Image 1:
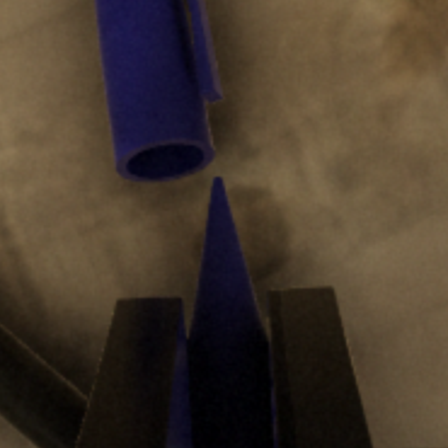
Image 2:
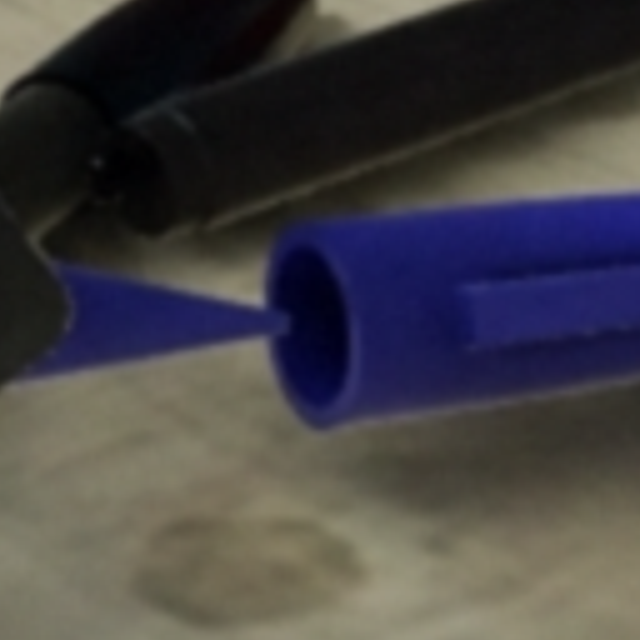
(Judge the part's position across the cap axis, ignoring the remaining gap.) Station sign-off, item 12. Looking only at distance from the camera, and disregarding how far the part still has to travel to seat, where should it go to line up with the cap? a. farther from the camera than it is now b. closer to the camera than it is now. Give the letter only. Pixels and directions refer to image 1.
a

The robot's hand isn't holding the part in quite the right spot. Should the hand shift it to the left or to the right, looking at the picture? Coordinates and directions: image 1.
It should shift it to the left.

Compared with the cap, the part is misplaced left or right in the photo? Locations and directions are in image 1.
Right

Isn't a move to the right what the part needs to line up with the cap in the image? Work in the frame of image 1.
No

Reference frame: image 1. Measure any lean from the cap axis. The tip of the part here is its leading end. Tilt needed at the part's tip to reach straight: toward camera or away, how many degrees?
Toward, 5°

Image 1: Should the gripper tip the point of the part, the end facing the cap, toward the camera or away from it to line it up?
Toward the camera

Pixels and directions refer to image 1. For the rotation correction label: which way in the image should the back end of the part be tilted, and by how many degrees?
Right, 7°
